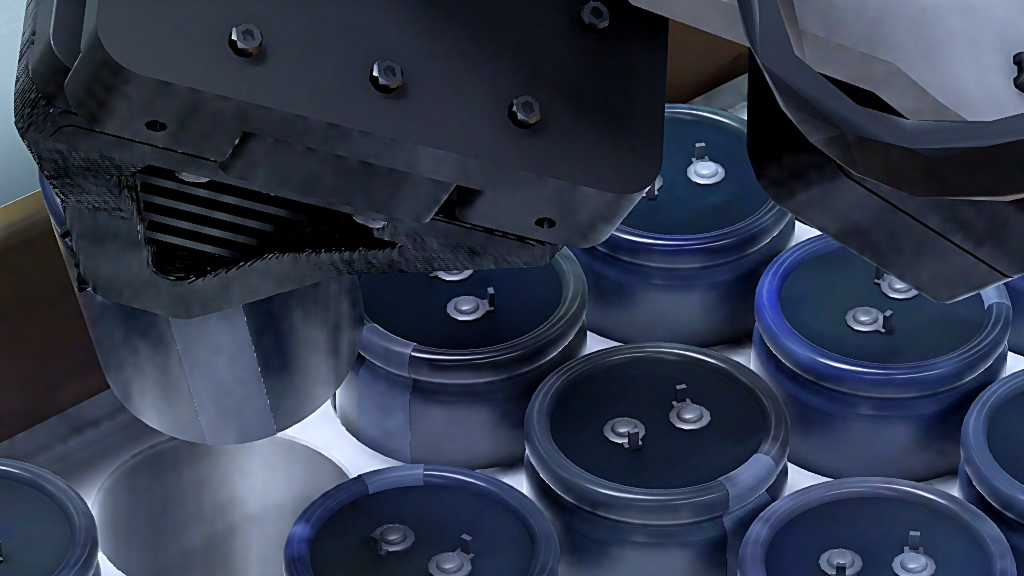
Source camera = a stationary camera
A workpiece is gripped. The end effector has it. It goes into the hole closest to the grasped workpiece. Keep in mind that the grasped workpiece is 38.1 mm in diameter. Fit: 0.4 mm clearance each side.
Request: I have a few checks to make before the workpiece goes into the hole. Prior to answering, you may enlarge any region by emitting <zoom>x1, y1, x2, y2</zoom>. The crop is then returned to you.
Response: <zoom>0, 36, 540, 576</zoom>
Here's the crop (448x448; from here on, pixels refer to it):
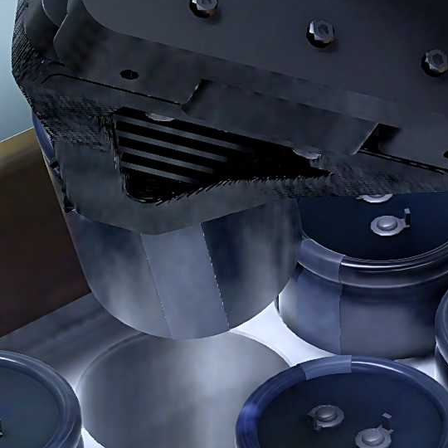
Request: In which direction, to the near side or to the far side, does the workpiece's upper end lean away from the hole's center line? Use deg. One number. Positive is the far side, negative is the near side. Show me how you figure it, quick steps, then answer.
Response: If it were straight, the workpiece would be seen about 54° from end-on
It's seen about 30° from end-on
Its upper end leans 54 - 30 = 24° to the near side, so its leading end points to the far side
Answer: -24
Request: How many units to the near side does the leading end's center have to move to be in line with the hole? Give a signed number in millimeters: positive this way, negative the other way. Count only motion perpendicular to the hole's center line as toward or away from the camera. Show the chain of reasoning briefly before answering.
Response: Leading end at (191, 242), hole at (188, 394)
Gap along the axis ≈ 33.7 mm
Pushed straight in, it lands at (199, 396)
Its miss has a component of 2.5 px to the near side
Scale that way ≈ 3.55 px/mm
Offset = 2.5 / 3.55 = 0.7 mm
Answer: -0.7
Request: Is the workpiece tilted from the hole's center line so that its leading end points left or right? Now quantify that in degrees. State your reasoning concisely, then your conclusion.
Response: Leading end at (191, 242)
10 mm back along its center line: (183, 214)
If it were straight, that would be at (189, 195)
The difference has a component of 6.6 px left
At about 5.94 px/mm, that's 6.6 / 5.94 = 1.1 mm
Its upper end leans asin(1.1 / 10) = 6° that way, so its leading end points right
Answer: 6° right
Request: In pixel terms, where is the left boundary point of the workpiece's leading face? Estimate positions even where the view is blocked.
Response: (80, 254)
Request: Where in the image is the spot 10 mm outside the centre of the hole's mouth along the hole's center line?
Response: (185, 349)
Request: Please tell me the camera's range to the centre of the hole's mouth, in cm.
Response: 61.3 cm
